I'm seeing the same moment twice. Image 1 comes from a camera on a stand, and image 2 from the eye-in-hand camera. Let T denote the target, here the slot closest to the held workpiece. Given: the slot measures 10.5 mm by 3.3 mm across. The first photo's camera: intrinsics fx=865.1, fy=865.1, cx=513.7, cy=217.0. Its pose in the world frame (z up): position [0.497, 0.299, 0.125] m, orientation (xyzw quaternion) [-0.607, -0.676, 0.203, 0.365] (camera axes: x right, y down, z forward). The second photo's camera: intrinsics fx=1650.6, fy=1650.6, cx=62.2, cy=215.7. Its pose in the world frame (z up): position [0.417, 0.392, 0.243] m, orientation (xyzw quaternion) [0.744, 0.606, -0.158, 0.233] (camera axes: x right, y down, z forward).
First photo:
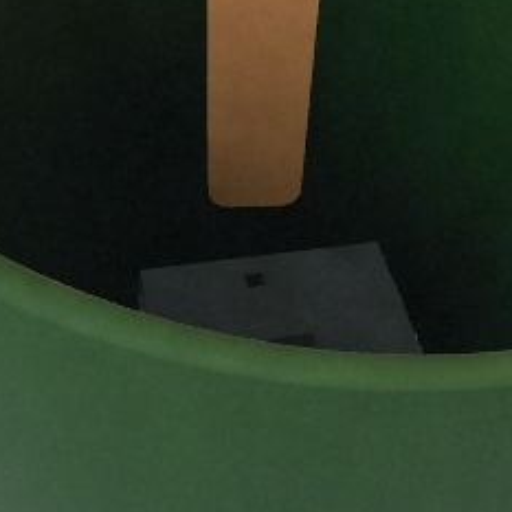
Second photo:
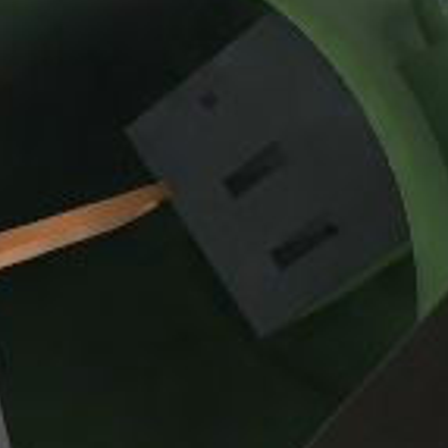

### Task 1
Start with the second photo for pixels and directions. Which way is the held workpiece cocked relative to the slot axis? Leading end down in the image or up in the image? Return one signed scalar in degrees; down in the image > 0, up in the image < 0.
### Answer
-1
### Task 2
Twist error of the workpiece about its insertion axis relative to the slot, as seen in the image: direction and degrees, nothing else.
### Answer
clockwise 7°
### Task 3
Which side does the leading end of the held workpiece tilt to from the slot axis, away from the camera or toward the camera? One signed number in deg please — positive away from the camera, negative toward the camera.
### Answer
-1
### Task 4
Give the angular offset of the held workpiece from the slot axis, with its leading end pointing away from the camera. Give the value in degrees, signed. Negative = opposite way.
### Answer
-1
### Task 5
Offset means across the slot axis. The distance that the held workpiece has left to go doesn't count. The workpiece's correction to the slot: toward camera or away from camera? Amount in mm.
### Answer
Toward camera, 3.7 mm.
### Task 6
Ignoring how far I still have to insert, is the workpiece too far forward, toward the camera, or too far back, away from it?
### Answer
It's too far back.
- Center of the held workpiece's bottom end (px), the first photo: [254, 199]
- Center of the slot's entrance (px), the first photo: [274, 349]
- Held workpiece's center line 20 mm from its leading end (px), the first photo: [261, 40]
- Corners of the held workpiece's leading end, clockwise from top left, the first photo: [209, 194], [296, 192], [298, 204], [210, 207]
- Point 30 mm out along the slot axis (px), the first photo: [293, 170]
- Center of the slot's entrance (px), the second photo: [255, 170]
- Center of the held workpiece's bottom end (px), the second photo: [147, 202]
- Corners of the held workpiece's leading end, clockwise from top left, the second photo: [117, 210], [170, 179], [177, 193], [124, 224]
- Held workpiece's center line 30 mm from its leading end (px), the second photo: [18, 245]
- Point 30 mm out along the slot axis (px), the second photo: [153, 201]
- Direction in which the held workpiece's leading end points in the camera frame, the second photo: [0.53, -0.17, 0.83]
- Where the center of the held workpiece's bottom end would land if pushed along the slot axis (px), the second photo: [231, 175]
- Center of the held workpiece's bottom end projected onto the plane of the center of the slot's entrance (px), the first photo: [244, 345]
